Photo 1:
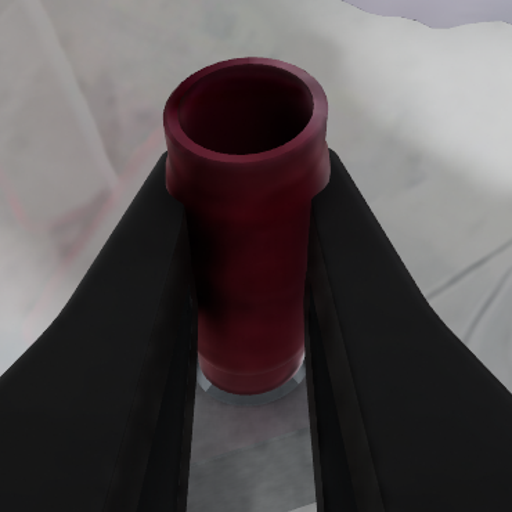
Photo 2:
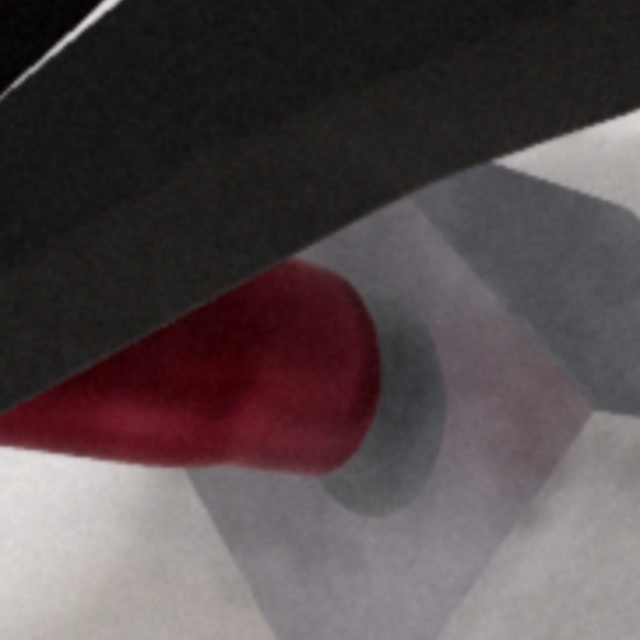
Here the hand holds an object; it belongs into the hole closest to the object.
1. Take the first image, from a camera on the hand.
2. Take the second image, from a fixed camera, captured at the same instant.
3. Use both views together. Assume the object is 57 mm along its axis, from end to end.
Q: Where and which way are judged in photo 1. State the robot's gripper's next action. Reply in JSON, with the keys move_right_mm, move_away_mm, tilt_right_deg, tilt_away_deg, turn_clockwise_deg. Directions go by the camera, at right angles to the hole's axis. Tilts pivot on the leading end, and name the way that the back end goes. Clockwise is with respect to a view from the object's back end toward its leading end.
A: {"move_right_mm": 0.0, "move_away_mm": 2.1, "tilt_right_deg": 1, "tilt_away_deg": 4, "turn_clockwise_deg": 0}
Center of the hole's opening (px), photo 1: (252,358)
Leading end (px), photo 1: (252,352)
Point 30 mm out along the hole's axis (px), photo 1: (253,247)
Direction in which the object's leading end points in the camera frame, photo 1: [-0.04, 0.59, 0.81]
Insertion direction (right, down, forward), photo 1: [-0.05, 0.65, 0.76]
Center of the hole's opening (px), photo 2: (365,398)
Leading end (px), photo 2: (310,369)
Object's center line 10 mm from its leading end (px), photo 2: (180,340)
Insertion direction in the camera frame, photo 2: [0.71, 0.13, 0.70]
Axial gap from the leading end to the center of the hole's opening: 6.2 mm
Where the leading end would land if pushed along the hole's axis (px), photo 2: (383,381)
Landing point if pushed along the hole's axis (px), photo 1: (252,371)
